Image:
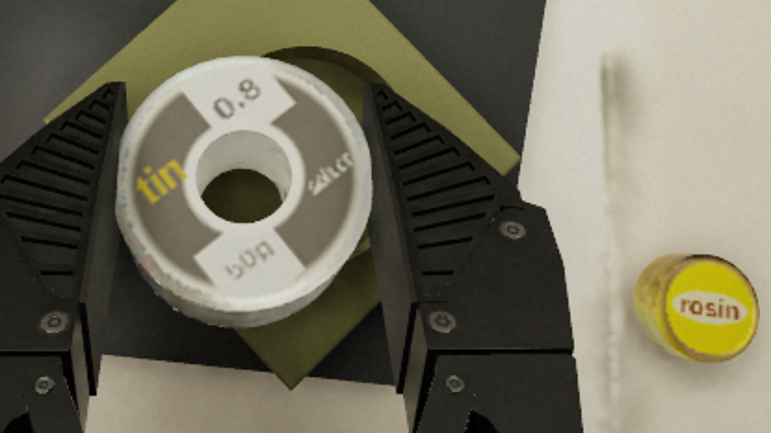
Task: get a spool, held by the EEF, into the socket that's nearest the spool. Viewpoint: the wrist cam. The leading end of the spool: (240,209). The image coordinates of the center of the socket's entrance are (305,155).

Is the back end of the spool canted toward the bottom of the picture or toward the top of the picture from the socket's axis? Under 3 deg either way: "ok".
up
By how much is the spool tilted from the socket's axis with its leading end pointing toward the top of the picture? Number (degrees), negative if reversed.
-13
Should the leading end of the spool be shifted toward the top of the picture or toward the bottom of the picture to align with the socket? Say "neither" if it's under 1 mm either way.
up
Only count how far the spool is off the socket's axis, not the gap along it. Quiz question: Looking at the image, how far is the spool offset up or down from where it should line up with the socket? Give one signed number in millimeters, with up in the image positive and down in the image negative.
-14.0 mm
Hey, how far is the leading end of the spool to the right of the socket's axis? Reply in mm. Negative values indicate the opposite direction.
-17.2
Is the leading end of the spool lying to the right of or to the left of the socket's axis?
left
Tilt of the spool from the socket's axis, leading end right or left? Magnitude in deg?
0 deg
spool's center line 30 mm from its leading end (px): (246,176)
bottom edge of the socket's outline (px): (307,270)
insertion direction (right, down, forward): [-0.06, 0.17, 0.98]
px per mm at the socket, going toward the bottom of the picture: 3.9
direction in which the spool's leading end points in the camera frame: [-0.06, 0.39, 0.92]
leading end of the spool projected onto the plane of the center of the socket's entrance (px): (239,209)
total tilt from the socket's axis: 13 deg
